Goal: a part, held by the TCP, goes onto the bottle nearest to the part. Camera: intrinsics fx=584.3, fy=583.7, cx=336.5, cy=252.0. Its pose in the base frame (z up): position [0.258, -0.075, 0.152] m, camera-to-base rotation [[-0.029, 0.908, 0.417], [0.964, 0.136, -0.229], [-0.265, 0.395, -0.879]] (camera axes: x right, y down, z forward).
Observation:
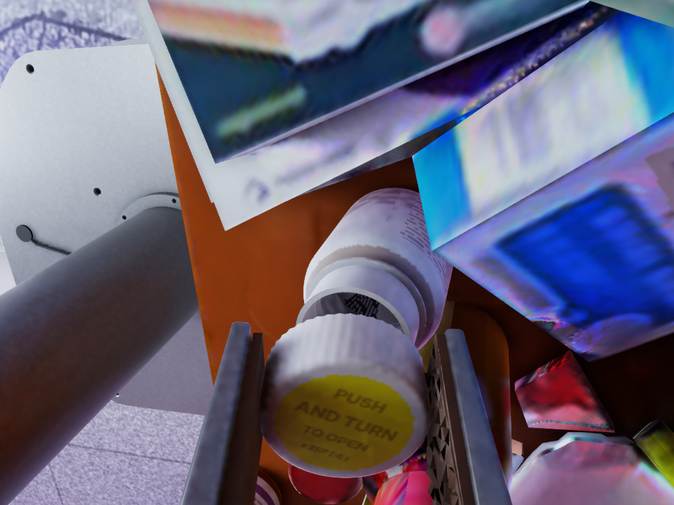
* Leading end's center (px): (344, 375)
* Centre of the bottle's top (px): (352, 340)
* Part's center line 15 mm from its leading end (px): (344, 425)
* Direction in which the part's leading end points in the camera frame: [0.02, -0.53, 0.85]
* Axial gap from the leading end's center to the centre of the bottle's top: 15 mm
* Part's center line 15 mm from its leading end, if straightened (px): (326, 416)
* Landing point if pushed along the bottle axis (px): (359, 342)
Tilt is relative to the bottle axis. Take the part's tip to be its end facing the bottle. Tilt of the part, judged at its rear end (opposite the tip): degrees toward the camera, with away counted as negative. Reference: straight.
-3°
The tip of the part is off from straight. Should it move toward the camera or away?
away
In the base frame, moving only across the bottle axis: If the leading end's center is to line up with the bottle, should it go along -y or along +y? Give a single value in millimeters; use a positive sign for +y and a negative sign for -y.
-2
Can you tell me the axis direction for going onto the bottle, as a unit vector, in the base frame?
[0.00, 0.00, -1.00]
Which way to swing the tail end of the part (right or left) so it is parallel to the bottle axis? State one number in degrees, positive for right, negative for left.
-16
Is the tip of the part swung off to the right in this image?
No.
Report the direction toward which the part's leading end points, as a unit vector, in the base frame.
[-0.13, -0.25, -0.96]
